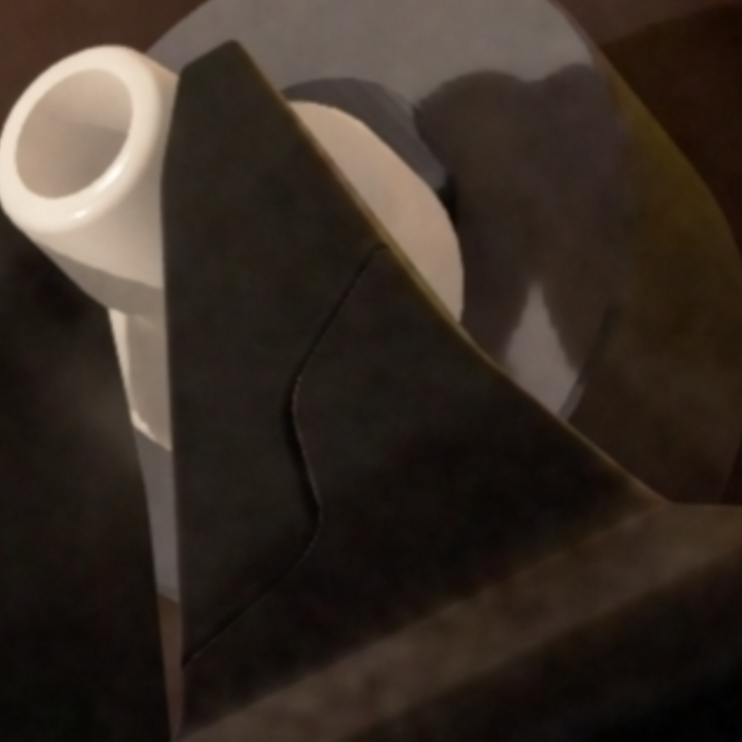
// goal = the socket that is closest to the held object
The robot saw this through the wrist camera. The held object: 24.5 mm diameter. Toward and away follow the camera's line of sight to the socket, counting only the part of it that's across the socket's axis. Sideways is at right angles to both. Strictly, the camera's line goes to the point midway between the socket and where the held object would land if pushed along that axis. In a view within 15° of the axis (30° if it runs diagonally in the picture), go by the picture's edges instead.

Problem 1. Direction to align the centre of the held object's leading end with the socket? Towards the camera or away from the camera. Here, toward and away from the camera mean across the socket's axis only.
away

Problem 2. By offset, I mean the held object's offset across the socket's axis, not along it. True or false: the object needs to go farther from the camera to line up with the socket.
True

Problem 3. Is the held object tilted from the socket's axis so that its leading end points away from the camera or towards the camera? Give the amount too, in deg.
1 degree away

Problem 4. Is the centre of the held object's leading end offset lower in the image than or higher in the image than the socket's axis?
lower

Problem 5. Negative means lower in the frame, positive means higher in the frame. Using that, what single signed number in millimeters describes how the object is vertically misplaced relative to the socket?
-4.0 mm
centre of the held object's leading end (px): (305, 314)
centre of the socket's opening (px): (296, 234)
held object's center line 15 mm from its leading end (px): (191, 225)
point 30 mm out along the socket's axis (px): (58, 37)

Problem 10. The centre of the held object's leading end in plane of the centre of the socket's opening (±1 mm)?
no
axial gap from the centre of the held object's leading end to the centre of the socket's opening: 3.0 mm
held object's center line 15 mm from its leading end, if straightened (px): (188, 224)
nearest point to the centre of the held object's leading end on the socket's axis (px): (275, 218)
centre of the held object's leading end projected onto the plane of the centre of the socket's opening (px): (325, 330)
